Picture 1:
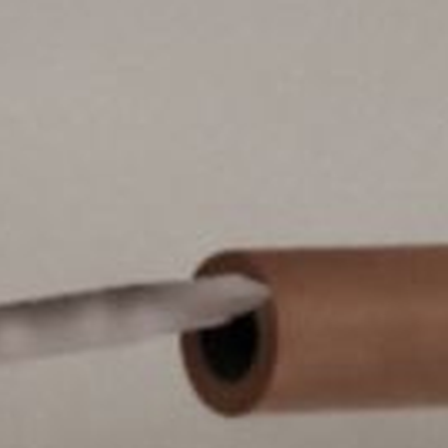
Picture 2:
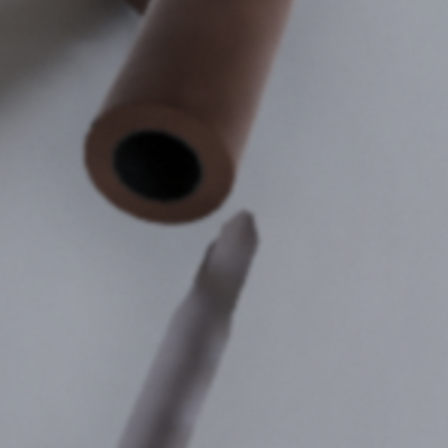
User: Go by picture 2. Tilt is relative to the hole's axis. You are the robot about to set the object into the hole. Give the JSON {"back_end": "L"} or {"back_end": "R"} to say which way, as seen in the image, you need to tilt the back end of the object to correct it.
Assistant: {"back_end": "R"}
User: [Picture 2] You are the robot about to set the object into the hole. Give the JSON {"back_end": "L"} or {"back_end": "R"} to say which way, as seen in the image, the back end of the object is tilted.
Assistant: {"back_end": "L"}
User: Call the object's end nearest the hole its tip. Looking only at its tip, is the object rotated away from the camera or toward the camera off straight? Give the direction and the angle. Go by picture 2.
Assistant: Toward the camera, 5°
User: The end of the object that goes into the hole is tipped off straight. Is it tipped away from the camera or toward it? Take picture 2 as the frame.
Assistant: toward
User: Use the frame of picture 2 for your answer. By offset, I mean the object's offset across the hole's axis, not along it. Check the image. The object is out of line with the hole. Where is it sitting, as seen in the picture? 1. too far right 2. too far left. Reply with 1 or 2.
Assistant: 1
